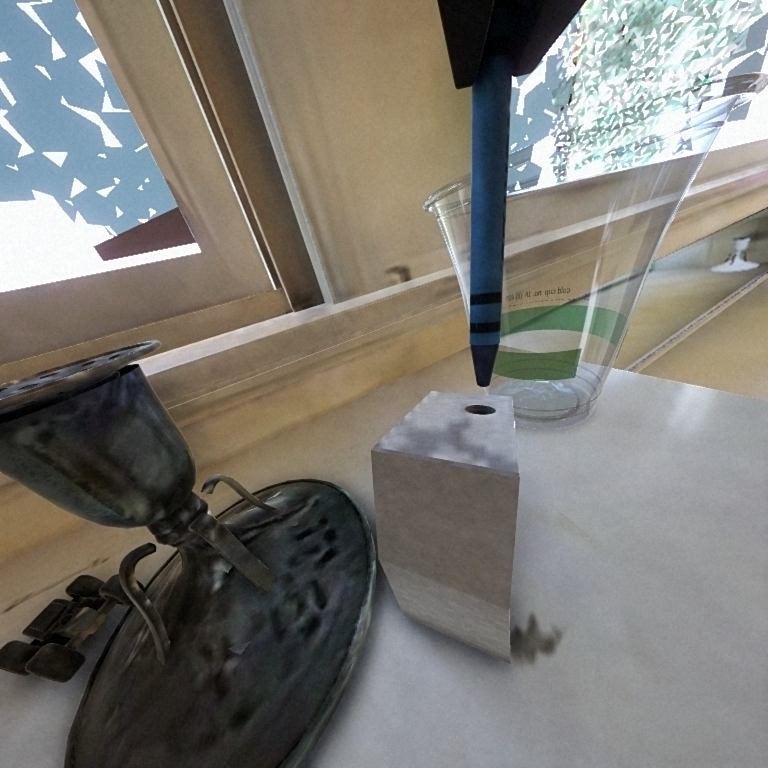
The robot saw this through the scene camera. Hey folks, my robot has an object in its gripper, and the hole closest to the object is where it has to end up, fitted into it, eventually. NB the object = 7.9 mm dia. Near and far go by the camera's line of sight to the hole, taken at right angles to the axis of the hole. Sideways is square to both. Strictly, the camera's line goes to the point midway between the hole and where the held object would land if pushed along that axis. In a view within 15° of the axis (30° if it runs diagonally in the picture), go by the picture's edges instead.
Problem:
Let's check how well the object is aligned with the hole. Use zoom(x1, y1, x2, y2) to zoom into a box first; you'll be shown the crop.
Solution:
zoom(370, 270, 560, 460)
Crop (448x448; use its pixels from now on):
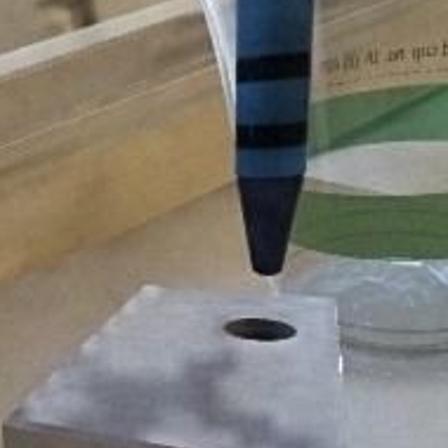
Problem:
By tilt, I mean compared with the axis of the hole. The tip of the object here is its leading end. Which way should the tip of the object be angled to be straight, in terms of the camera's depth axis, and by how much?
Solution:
Toward the camera, 5°
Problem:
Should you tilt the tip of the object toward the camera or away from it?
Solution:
toward
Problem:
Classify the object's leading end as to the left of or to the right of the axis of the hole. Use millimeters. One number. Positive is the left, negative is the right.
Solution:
-0.7
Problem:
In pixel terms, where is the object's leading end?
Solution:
(267, 272)
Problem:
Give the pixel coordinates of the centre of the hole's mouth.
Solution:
(259, 329)
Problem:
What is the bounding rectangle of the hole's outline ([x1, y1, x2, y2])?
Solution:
[222, 318, 297, 341]
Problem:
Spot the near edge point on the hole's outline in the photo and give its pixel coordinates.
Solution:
(258, 340)
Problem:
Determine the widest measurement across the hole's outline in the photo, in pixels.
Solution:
74
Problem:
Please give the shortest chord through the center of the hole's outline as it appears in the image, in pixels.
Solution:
22
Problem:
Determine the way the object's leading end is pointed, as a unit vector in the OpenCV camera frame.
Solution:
[0.09, 0.95, 0.29]
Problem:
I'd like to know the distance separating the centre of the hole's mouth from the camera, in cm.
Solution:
7.9 cm
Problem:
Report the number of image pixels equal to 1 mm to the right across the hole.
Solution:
8.5
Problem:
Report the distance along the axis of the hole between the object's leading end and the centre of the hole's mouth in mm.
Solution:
7.2 mm
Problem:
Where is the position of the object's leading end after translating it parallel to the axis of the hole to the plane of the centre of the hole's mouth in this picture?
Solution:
(264, 327)
